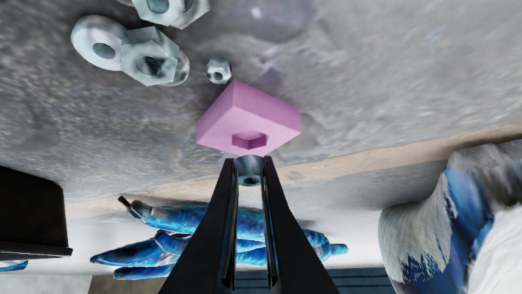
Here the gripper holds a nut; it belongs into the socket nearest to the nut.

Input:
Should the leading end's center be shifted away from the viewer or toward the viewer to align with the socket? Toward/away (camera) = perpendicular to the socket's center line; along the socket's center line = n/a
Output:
away
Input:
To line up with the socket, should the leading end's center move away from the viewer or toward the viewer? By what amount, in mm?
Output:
3.2 mm away
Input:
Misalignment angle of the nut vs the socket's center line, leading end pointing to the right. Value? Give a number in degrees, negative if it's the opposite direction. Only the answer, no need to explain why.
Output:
-1
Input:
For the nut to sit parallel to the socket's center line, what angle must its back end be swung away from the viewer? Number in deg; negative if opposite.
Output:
3
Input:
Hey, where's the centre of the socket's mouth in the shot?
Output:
x=249, y=140
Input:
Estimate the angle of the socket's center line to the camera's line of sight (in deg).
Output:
61
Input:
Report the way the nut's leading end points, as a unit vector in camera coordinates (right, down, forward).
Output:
[-0.04, -0.86, 0.51]
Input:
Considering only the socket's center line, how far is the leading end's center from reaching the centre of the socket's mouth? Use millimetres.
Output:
14.6 mm
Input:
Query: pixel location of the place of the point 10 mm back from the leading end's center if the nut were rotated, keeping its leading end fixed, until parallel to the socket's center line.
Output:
x=250, y=179
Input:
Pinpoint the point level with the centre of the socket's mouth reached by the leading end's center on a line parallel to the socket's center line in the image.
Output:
x=250, y=137
